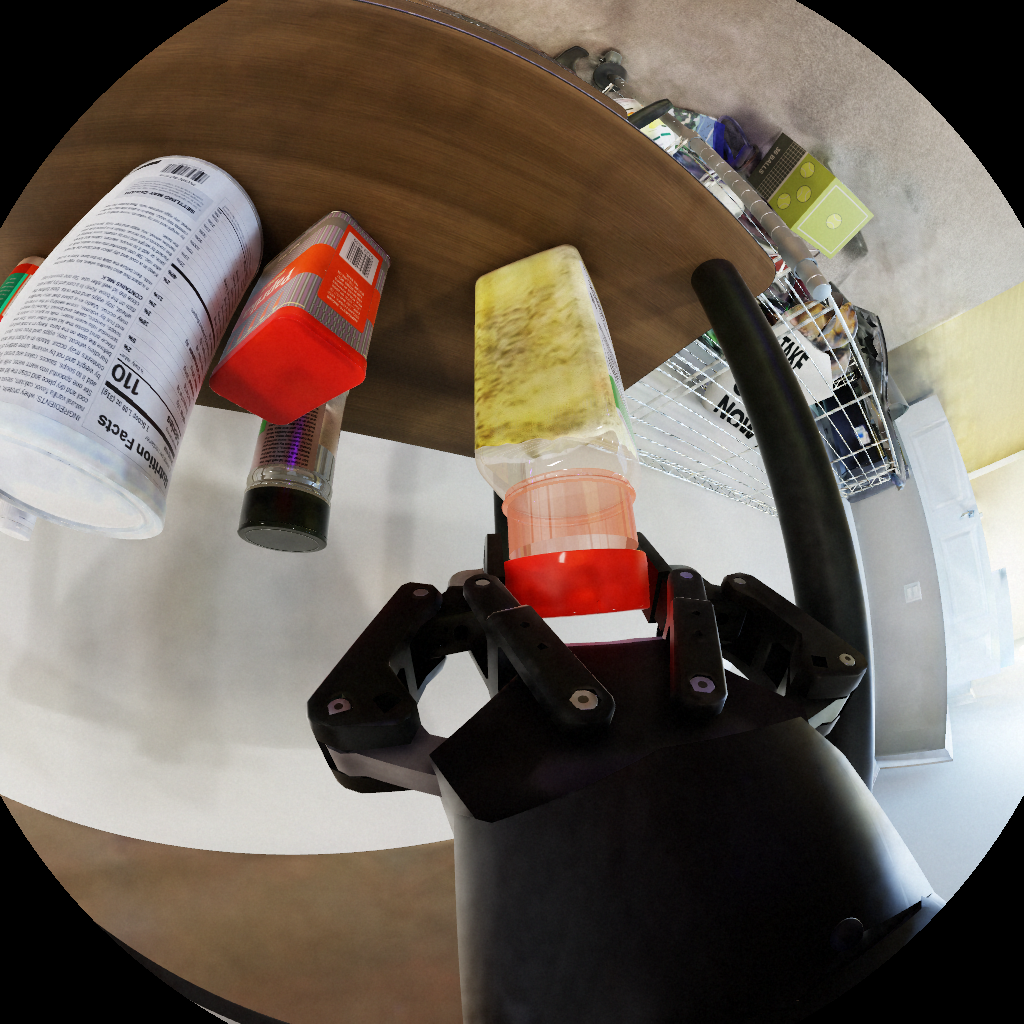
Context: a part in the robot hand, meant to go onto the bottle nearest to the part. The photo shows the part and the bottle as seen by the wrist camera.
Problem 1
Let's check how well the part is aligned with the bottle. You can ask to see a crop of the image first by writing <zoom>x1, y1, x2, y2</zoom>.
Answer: <zoom>470, 400, 720, 650</zoom>
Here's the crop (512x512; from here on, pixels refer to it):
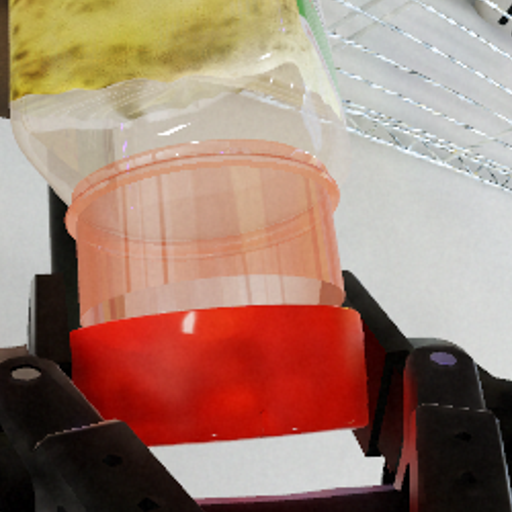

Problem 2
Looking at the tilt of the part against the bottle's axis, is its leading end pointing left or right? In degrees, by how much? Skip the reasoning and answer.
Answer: 1 degree right

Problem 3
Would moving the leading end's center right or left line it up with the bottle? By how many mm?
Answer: 1 mm right

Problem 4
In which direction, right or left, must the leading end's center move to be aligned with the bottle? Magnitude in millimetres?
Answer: 1 mm right

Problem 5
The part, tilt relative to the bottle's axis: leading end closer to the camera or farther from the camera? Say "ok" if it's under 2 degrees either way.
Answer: Closer

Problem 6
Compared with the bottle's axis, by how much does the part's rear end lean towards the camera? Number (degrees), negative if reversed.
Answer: -5
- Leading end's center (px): (210, 331)
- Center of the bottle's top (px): (203, 219)
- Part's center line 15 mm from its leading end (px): (216, 413)
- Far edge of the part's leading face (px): (212, 347)
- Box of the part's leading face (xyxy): [60, 303, 360, 351]
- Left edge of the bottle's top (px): (66, 234)
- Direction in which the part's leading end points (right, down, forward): [-0.05, -0.96, 0.26]
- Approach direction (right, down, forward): [-0.05, -0.94, 0.35]

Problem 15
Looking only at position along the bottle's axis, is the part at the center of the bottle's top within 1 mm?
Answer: No
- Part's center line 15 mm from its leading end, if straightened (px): (217, 412)
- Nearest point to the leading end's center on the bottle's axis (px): (214, 328)
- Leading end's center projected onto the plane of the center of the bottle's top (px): (199, 224)
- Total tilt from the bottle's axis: 5 degrees
